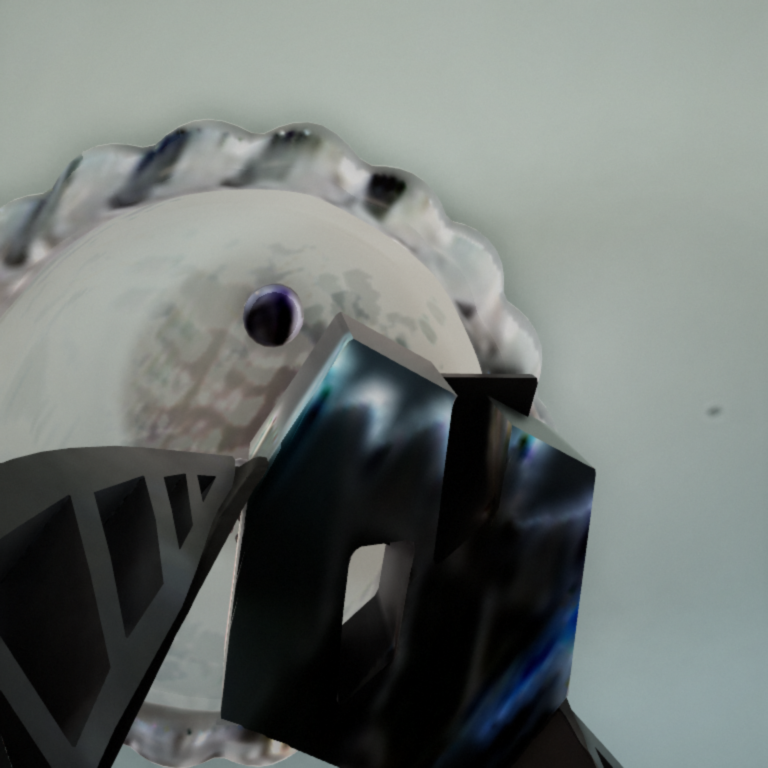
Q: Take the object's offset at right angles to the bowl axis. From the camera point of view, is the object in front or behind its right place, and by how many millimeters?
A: Behind, 10.6 mm
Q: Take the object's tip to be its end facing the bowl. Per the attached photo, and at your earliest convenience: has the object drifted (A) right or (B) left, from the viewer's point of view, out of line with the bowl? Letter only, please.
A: A
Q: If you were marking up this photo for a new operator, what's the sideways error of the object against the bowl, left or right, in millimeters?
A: Right, 21.0 mm
